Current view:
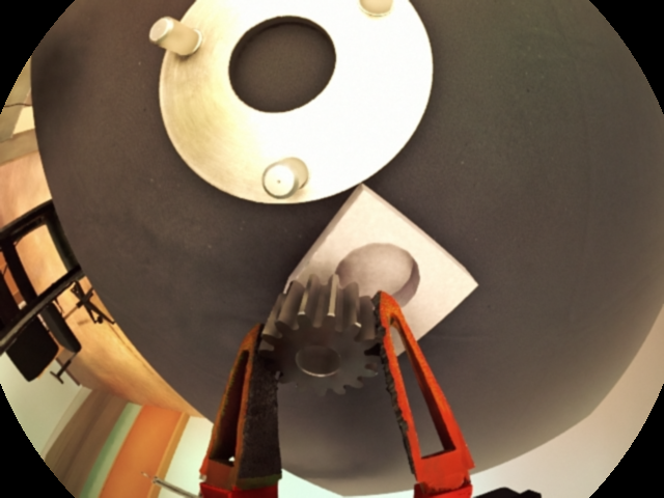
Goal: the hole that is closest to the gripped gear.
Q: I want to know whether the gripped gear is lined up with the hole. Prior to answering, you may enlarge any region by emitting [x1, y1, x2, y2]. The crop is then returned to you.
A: [220, 140, 500, 420]
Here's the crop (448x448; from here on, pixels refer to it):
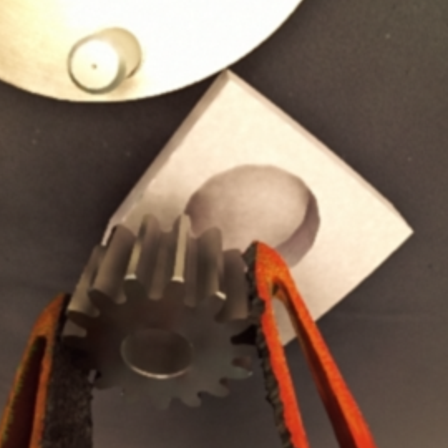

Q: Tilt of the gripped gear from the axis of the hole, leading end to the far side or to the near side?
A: Far side
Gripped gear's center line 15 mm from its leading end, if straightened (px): (163, 324)
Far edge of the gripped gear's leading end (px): (174, 339)
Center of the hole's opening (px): (251, 228)
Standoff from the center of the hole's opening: 22.0 mm
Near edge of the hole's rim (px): (251, 163)

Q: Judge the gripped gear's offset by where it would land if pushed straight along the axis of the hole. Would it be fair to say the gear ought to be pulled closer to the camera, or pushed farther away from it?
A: pulled

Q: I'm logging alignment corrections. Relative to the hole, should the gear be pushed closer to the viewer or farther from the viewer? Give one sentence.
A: It should be pushed closer to the viewer.
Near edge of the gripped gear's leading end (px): (159, 211)
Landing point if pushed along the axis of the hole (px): (172, 236)

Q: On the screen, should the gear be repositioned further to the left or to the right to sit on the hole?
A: It should be repositioned further to the right.

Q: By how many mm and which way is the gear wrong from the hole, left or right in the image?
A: 24.2 mm left
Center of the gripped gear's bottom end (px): (167, 283)
